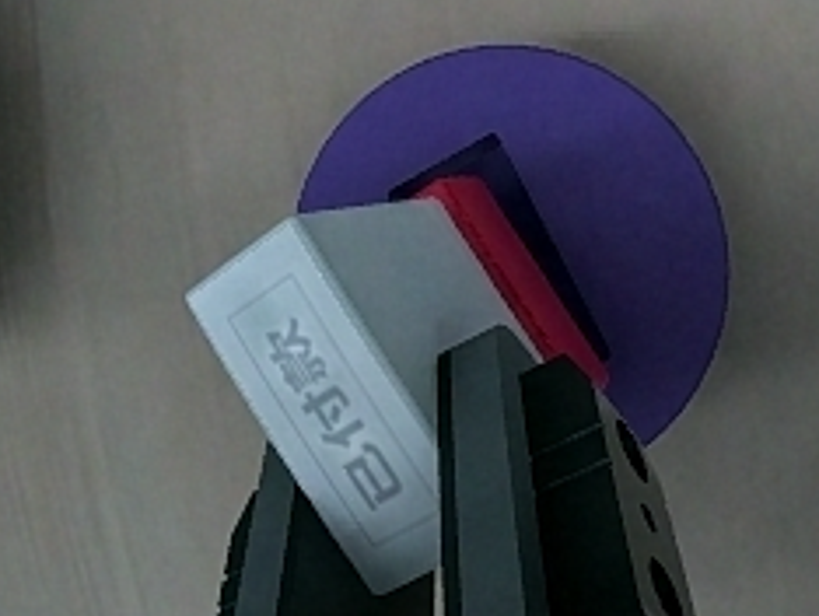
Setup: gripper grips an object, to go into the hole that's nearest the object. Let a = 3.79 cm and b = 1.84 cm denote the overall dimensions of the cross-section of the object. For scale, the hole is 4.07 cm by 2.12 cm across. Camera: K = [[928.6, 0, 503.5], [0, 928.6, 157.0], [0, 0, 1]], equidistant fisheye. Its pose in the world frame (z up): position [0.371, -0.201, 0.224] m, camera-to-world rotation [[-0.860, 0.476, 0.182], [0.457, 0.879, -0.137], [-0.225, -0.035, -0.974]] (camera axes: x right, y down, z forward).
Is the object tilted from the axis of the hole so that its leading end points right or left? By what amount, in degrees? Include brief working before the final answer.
Leading end at (497, 306)
50 mm back along its center line: (390, 376)
If it were straight, that would be at (387, 362)
The difference has a component of 2.8 px right
At about 8.87 px/mm, that's 2.8 / 8.87 = 0.3 mm
Its rear end leans asin(0.3 / 50) = 0° that way
So: 0°

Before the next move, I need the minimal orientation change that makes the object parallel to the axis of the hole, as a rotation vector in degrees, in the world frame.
[2, 0, 0]

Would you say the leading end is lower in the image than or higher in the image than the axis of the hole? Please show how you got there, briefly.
Leading end at (497, 306), hole at (496, 273)
Gap along the axis ≈ 3.2 mm
Pushed straight in, it lands at (501, 304)
Its miss has a component of 30.4 px toward the bottom of the picture
Scale that way ≈ 6.17 px/mm
Offset = 30.4 / 6.17 = 4.9 mm
So: lower

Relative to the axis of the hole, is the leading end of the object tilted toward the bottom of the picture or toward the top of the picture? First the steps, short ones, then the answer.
Leading end at (497, 306)
50 mm back along its center line: (390, 376)
If it were straight, that would be at (387, 362)
The difference has a component of 13.8 px toward the bottom of the picture
At about 9.19 px/mm, that's 13.8 / 9.19 = 1.5 mm
Its rear end leans asin(1.5 / 50) = 2° that way, so its leading end points toward the top of the picture
So: up

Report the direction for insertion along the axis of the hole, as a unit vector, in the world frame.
[0.00, 0.00, -1.00]

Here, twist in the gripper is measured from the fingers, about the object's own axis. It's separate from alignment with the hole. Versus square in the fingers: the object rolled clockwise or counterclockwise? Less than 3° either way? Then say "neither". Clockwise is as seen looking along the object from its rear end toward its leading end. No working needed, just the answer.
counterclockwise

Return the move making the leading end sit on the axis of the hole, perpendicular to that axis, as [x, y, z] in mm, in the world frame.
[-1.6, -4.7, 0.0]

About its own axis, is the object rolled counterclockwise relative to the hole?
yes

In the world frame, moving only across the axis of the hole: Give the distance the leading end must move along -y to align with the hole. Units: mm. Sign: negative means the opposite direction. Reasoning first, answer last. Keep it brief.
Move right ≈ -0.8 mm, along [-0.88, 0.47, 0.00]
Move toward the bottom of the picture ≈ -4.9 mm, along [0.47, 0.88, 0.00]
y: -0.8 × 0.47 + -4.9 × 0.88 = -4.7 mm
So: 4.7

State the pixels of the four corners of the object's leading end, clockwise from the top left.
(387, 237), (478, 174), (611, 376), (515, 434)

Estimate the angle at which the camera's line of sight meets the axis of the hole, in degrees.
14

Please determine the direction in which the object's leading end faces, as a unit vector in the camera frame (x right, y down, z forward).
[0.22, 0.00, 0.98]

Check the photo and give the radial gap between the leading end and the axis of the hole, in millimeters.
5.0
